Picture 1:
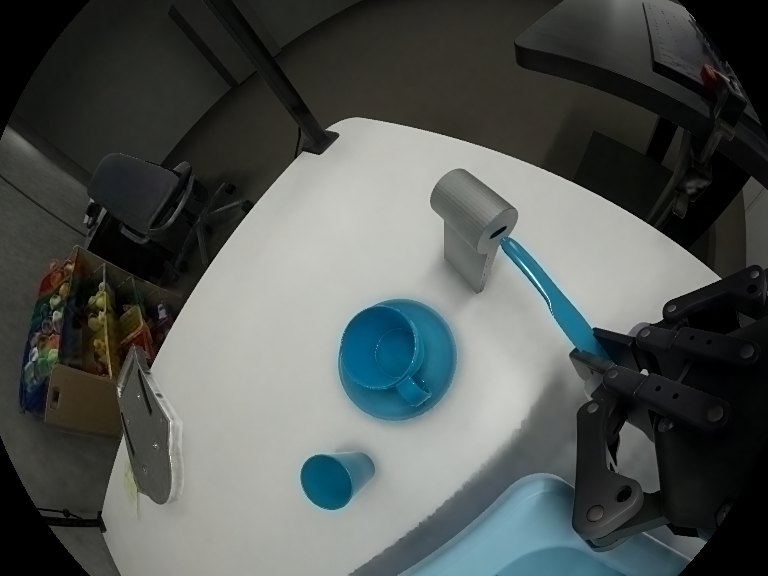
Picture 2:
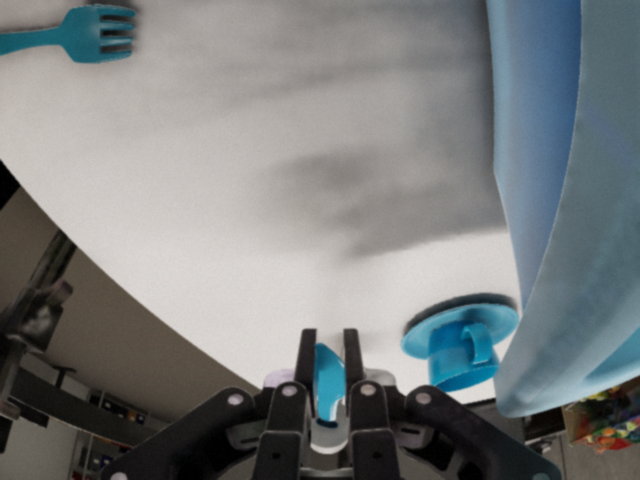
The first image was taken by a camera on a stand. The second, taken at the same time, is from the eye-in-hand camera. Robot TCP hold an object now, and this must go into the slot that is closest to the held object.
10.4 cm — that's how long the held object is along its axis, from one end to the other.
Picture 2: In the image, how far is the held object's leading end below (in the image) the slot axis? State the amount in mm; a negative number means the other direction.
-1.8
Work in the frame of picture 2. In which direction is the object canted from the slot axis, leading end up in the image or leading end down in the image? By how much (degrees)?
Down, 6°
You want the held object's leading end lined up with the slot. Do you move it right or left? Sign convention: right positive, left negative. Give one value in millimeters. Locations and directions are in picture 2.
-0.3
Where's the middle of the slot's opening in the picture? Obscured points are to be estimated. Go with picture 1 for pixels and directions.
[498, 232]
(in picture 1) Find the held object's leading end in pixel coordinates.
[502, 238]
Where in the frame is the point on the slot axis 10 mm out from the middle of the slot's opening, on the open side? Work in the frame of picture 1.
[509, 242]
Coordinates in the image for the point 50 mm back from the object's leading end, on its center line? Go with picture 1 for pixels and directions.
[557, 301]
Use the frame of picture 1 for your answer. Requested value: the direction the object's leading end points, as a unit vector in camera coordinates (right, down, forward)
[-0.53, -0.75, 0.40]
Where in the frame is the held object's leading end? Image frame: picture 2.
[327, 419]
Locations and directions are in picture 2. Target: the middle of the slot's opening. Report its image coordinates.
[326, 423]
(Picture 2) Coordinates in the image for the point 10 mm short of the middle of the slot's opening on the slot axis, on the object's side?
[326, 420]
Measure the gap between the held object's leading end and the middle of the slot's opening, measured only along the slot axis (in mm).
3.7 mm
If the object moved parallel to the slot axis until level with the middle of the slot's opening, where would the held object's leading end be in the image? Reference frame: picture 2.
[327, 420]
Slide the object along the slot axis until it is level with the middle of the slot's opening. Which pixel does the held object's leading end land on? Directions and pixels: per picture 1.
[498, 234]
